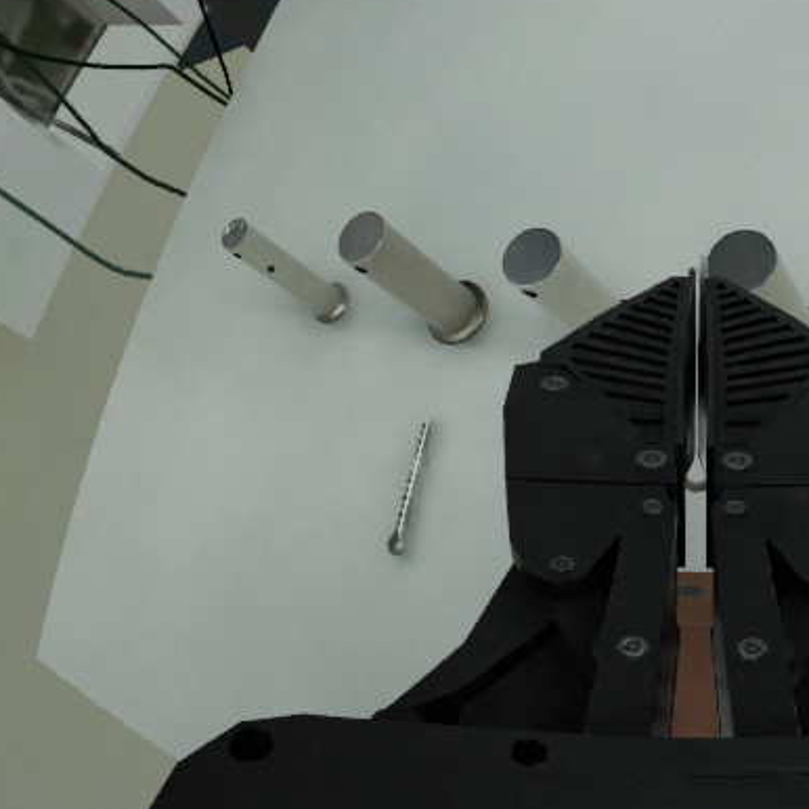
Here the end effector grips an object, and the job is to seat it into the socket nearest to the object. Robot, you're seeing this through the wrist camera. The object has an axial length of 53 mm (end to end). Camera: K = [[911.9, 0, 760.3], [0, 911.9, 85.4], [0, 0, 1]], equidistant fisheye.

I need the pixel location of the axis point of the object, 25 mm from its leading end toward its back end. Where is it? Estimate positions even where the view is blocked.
[696, 383]

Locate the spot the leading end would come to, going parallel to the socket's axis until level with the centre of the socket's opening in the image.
[696, 591]

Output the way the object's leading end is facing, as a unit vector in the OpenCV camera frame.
[-0.01, 0.98, -0.18]

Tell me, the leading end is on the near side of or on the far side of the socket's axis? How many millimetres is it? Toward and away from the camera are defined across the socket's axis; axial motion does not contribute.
0.5 mm to the near side

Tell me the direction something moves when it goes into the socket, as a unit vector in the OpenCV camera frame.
[-0.02, 0.99, -0.14]

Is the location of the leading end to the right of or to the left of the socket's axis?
right

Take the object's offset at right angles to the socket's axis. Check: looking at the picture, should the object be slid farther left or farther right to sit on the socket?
Farther left

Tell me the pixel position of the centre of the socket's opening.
[683, 590]

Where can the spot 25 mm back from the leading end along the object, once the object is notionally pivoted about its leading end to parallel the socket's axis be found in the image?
[697, 384]

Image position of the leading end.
[696, 492]

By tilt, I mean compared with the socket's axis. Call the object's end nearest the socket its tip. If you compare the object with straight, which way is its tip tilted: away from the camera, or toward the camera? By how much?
Toward the camera, 3 degrees

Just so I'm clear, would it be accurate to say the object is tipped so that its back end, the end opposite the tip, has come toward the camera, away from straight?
No
